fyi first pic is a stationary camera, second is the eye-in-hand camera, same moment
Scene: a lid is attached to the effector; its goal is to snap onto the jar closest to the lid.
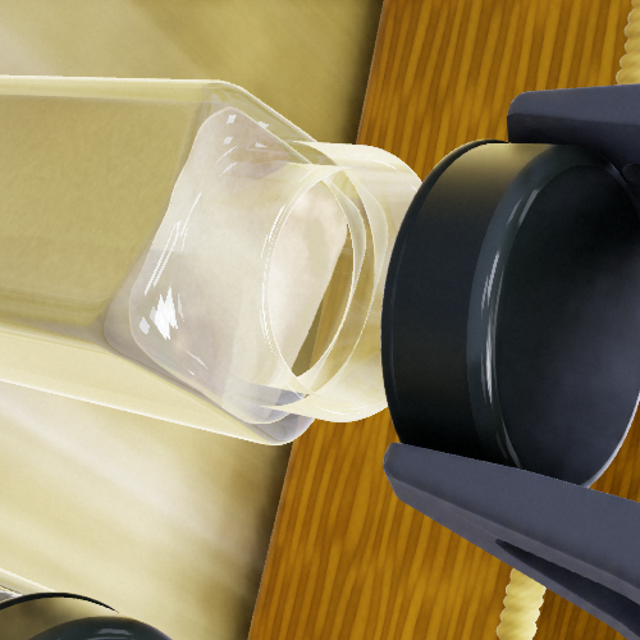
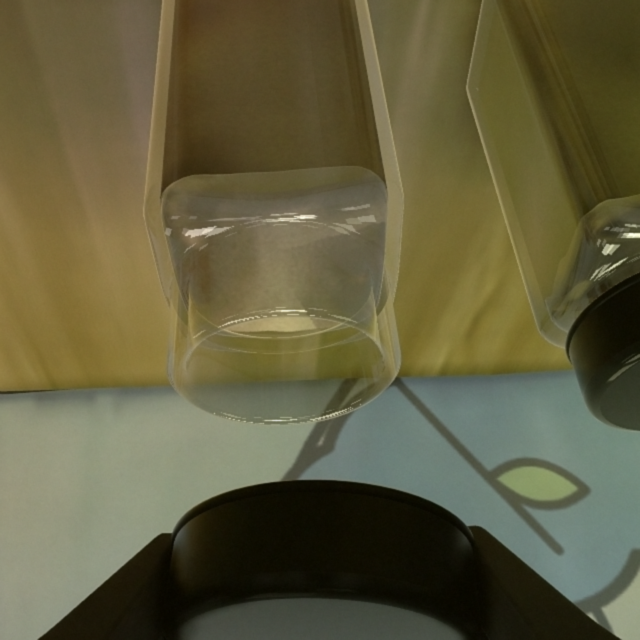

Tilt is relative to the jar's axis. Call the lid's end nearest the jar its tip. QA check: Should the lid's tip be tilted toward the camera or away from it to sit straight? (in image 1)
The tip should be tilted 8° away from the camera.
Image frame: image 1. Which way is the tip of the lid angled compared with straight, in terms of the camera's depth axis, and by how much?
Toward the camera, 8°
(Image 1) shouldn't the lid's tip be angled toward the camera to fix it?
no
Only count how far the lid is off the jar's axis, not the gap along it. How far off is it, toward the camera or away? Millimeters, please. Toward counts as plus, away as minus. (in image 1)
+5.4 mm
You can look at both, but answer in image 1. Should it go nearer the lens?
No
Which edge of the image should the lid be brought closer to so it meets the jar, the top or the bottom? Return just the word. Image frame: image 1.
top
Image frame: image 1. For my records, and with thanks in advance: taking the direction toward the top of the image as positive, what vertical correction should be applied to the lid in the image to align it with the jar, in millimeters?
+1.9 mm
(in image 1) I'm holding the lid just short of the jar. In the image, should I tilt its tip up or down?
Up
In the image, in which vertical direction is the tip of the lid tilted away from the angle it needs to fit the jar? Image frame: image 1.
Down
